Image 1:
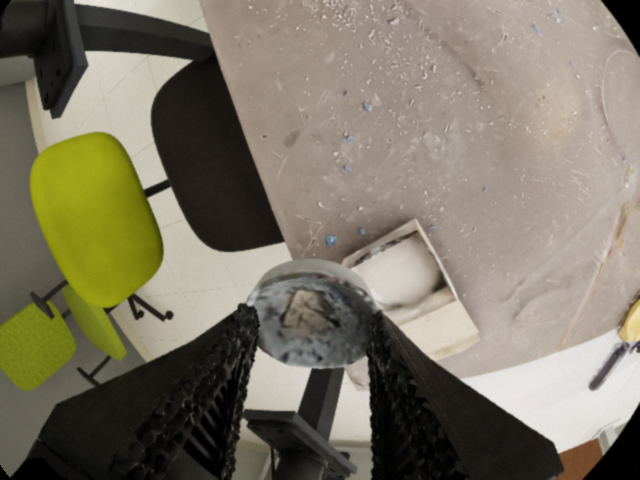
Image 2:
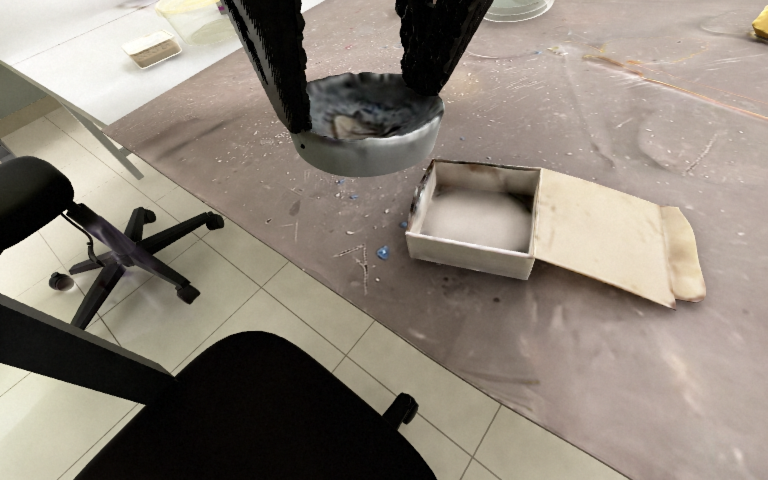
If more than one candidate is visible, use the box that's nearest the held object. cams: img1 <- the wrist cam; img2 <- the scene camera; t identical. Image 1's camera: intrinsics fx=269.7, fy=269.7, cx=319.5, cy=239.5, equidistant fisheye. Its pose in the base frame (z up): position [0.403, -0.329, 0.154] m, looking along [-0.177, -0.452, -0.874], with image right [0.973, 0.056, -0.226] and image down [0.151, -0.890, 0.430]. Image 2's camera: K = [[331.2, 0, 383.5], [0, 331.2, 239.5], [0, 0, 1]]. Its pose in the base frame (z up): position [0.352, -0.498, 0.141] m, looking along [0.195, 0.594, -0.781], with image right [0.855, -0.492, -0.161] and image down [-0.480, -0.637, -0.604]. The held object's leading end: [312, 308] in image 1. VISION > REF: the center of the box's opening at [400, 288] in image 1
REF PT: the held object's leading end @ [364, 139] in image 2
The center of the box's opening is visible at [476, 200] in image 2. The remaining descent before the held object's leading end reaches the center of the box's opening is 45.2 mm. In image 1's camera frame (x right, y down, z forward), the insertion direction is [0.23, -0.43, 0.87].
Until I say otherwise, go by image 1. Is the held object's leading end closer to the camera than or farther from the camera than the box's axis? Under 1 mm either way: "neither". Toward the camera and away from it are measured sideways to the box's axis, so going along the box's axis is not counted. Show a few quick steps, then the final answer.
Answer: Image 1: leading end at [312, 308], box at [400, 288]
Image 2: leading end at [364, 139], box at [476, 200]
Let g be the gap along the axis, d the offset away from image 1's camera, and s the offset to the right in image 1
s ≈ -39.9 mm
In image 1 it looks 6.6 mm out along the axis: 0.58 g + 0.79 d + 0.18 s = 6.6
In image 2 it looks 19.4 mm out along the axis: 0.69 g - 0.51 d + 0.51 s = 19.4
Solving: g = 45.7 mm, d = -16.1 mm
Final answer: closer

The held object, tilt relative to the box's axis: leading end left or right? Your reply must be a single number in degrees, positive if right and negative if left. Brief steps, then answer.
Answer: Leading end at [312, 308]
10 mm back along its center line: [311, 325]
If it were straight, that would be at [306, 324]
The difference has a component of 5.0 px right
At about 2.6 px/mm, that's 5.0 / 2.6 = 1.9 mm
Its rear end leans asin(1.9 / 10) = 11° that way, so its leading end points left
Final answer: -11

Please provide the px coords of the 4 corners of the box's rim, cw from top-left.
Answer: [339, 274], [418, 232], [456, 301], [385, 332]

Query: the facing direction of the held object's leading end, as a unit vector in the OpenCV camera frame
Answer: [0.04, -0.44, 0.90]

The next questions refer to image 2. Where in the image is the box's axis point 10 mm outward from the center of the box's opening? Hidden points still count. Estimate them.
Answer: [478, 184]

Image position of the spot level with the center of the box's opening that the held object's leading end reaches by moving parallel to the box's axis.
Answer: [384, 222]

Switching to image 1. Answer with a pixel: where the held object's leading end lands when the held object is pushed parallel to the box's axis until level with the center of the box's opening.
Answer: [333, 255]
